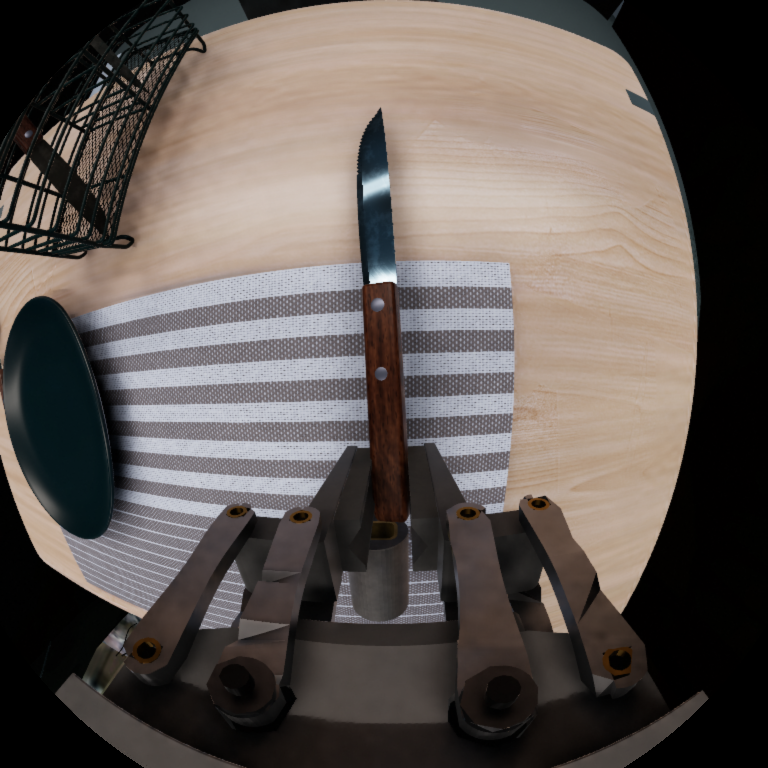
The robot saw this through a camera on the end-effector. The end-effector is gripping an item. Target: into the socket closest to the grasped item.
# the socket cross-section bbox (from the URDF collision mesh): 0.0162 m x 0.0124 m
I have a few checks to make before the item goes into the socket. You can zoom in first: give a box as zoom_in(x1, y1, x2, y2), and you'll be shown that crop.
zoom_in(280, 400, 450, 570)
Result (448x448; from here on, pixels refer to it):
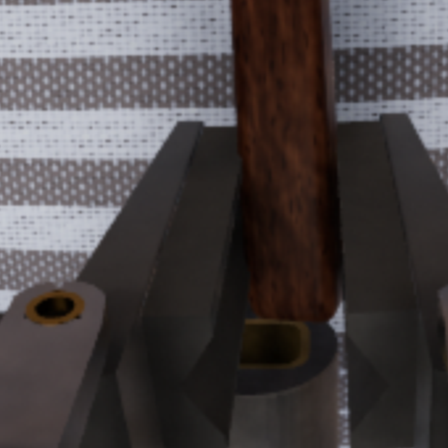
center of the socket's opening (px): (252,343)
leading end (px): (297,314)
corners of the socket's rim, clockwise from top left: (208,322), (301,322), (300,364), (199,364)
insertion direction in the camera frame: [0.04, 0.99, 0.15]
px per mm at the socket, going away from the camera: 3.4
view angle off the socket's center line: 55°
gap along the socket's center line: 5.6 mm
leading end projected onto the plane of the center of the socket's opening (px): (298,341)
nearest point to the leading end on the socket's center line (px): (250,316)

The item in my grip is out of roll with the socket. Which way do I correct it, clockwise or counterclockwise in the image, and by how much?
Counterclockwise, by 14°.

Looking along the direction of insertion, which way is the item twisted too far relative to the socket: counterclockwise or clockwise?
clockwise

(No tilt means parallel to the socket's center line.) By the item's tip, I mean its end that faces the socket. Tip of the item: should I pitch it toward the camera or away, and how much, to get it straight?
Away, 8°

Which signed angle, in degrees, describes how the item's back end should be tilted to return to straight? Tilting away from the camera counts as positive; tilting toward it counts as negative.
-8°

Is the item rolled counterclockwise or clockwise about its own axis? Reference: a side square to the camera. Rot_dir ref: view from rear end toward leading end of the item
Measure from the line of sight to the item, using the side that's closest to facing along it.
clockwise

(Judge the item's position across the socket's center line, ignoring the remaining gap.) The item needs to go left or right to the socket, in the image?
Left

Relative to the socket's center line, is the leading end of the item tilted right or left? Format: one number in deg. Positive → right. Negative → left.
1

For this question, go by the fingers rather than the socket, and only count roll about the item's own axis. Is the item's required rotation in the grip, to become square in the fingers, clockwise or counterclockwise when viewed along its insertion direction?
Counterclockwise

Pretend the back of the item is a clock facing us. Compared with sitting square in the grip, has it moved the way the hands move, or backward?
It has moved the way the hands move, 13°.
